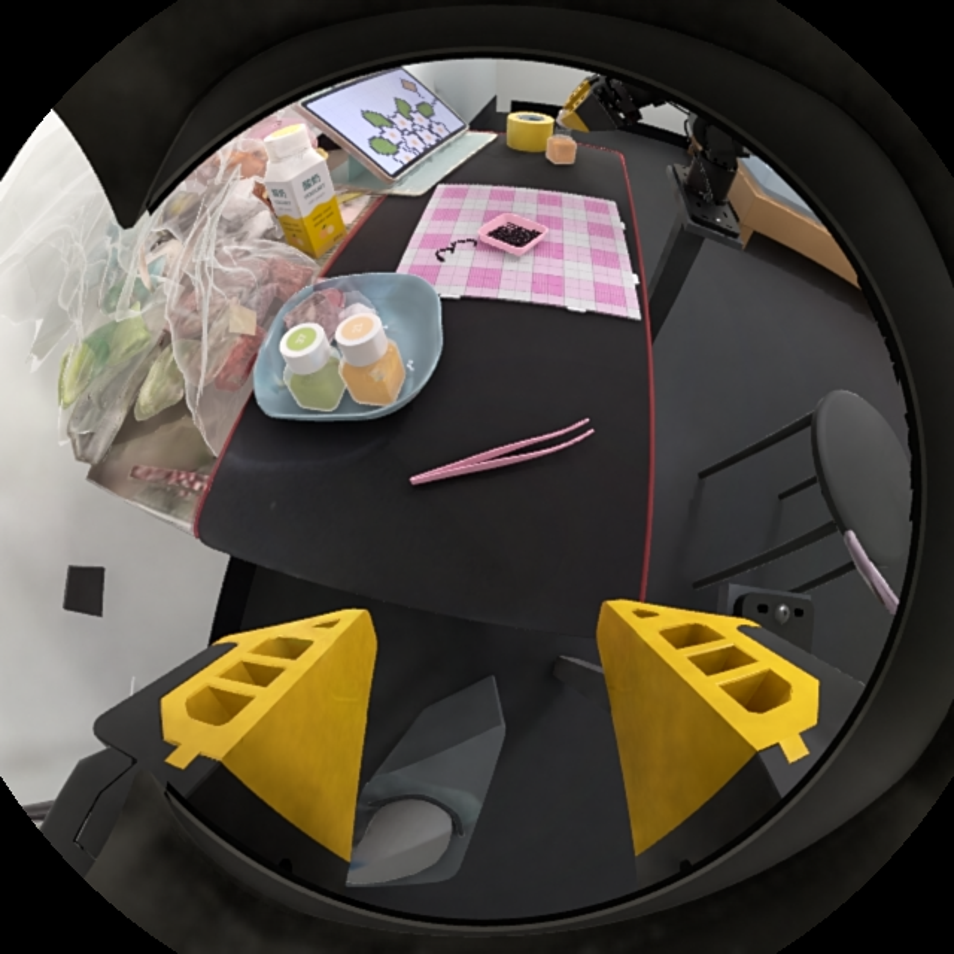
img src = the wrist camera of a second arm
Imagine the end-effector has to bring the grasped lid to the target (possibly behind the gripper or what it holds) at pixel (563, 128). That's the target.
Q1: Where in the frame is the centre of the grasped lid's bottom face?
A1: (566, 124)
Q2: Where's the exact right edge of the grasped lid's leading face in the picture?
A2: (576, 127)
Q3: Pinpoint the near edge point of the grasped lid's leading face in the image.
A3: (565, 127)
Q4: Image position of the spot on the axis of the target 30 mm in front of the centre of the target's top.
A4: (565, 109)
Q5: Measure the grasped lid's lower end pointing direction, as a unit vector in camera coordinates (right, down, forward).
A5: [-0.18, 0.20, 0.96]
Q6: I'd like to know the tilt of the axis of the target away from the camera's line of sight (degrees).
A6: 74.0
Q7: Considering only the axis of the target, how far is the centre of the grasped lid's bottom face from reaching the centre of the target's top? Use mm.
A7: 7 mm
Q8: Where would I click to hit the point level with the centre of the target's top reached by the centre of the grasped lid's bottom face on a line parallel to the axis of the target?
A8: (565, 128)
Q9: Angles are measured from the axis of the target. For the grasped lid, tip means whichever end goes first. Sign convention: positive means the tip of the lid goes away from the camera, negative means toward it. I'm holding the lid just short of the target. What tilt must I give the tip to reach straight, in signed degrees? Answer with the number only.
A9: -7.8
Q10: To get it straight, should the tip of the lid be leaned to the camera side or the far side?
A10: Lean it 7.8° to the camera side.
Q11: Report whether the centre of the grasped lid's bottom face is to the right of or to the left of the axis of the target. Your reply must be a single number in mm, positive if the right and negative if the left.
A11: 3
